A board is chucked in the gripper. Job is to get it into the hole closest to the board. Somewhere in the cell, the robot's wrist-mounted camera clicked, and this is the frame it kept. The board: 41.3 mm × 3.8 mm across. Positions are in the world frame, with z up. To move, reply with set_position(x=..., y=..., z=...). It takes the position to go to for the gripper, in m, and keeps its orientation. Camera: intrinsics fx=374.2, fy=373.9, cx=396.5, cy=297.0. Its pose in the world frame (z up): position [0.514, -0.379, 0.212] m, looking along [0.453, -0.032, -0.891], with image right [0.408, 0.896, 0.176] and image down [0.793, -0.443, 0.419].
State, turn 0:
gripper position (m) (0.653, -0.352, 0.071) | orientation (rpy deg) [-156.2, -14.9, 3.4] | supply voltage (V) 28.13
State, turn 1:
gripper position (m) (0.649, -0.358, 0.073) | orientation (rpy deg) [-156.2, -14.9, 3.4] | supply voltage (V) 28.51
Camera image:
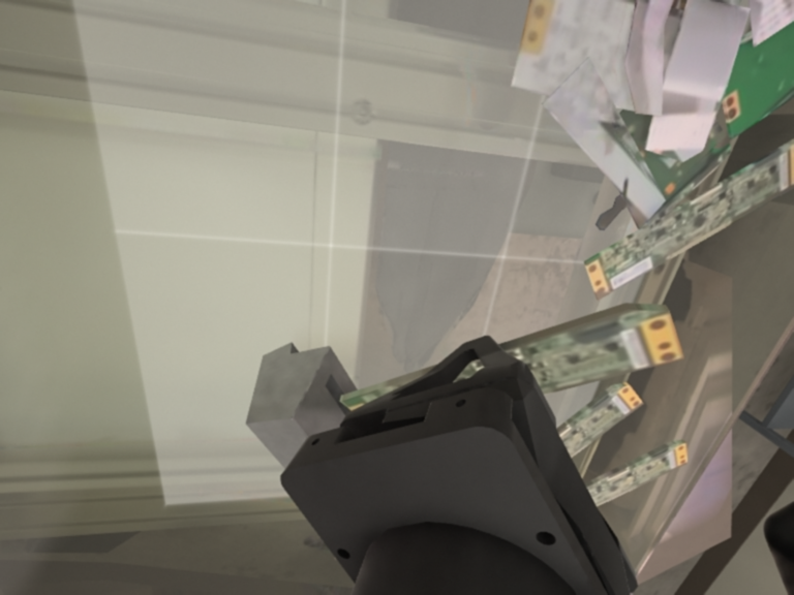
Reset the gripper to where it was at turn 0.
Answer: set_position(x=0.653, y=-0.352, z=0.071)
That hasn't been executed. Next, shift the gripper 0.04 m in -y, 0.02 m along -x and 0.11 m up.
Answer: set_position(x=0.629, y=-0.398, z=0.183)
